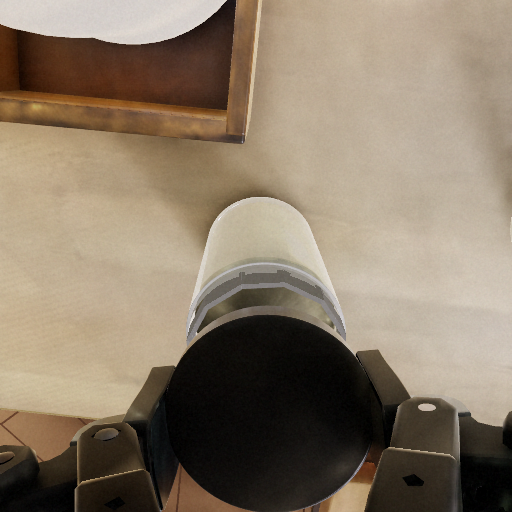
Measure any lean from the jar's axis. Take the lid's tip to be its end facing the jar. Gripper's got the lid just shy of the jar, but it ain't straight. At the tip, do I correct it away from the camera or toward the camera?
Toward
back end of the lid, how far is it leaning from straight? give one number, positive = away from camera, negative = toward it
-14°
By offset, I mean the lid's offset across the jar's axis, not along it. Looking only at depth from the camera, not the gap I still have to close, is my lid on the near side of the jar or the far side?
It's on the far side.
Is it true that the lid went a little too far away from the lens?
Yes
